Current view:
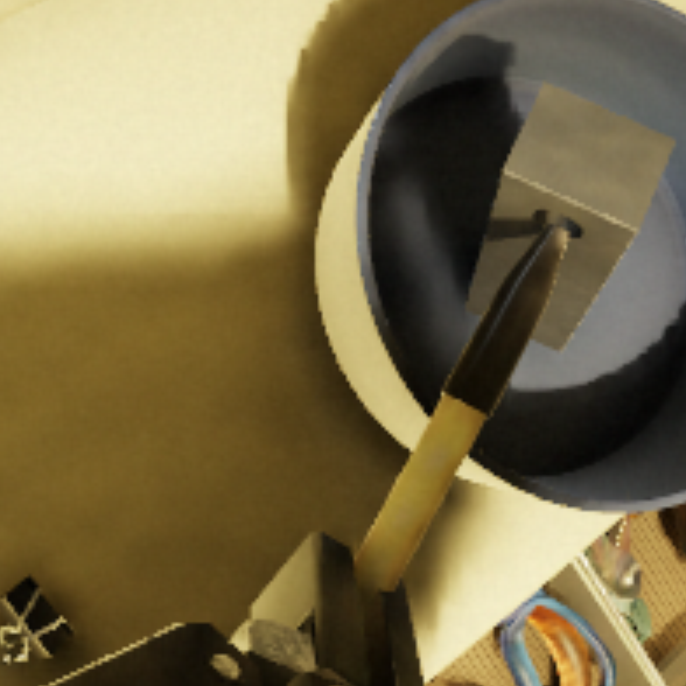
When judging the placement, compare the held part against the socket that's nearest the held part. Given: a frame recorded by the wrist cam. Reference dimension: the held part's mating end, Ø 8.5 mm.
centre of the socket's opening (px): [558, 223]
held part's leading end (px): [558, 228]
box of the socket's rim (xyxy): [533, 209, 583, 238]
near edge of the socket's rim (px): [562, 214]
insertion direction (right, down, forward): [0.42, -0.89, 0.19]
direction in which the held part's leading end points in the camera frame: [0.47, -0.88, 0.07]
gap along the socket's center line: 1.5 mm
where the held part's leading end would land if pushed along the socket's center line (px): [562, 221]
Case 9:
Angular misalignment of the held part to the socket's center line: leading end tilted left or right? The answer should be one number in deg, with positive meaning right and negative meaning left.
4
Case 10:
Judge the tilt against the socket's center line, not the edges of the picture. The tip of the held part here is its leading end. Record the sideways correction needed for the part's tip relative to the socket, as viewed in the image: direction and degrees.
Left, 4°
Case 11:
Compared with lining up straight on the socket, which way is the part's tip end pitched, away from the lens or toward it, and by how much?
Toward the lens, 7°
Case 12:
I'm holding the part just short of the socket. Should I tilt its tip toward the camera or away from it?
Away from the camera.
